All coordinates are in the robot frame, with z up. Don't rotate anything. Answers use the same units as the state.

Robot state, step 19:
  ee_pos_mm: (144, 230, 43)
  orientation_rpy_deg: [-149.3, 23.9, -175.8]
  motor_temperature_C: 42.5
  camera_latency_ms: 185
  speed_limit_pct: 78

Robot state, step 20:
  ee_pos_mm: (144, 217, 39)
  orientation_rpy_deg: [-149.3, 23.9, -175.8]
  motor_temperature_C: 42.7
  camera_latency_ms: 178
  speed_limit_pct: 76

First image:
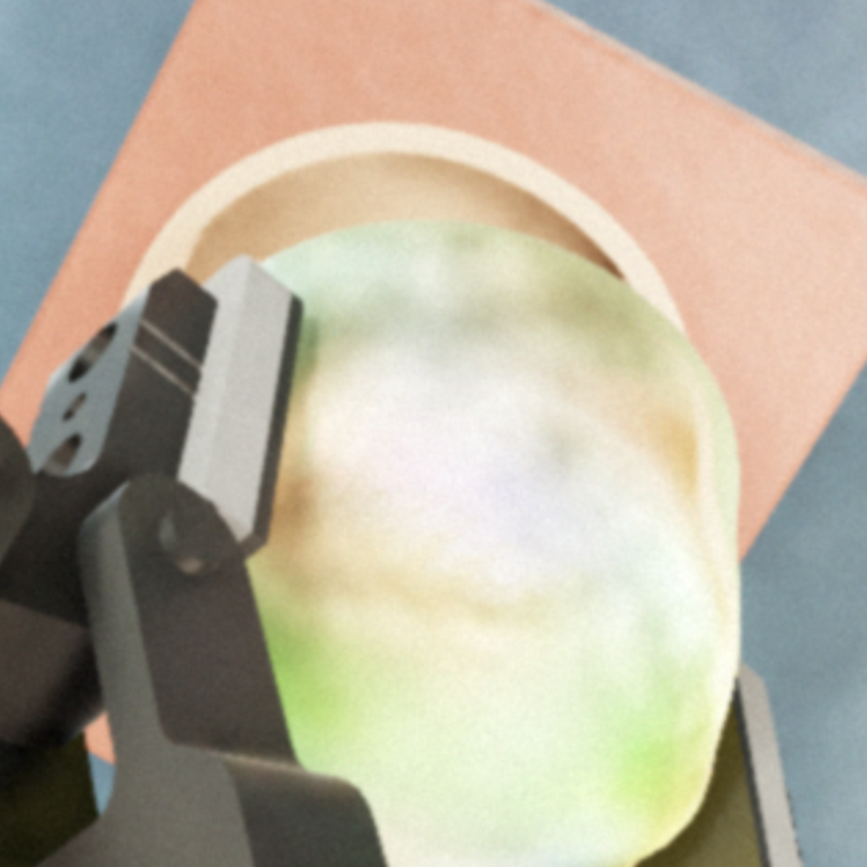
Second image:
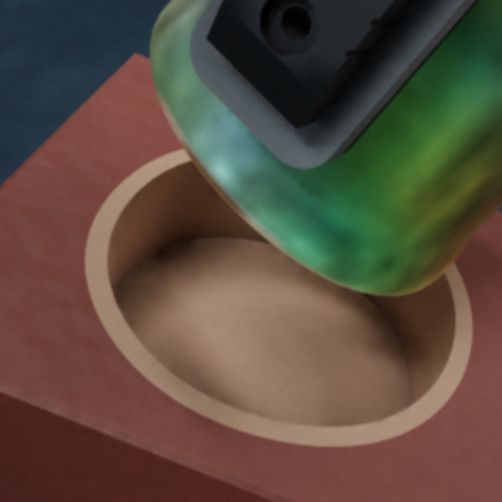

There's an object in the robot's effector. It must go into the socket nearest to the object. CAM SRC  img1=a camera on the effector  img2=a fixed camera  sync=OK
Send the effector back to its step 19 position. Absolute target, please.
(144, 230, 43)
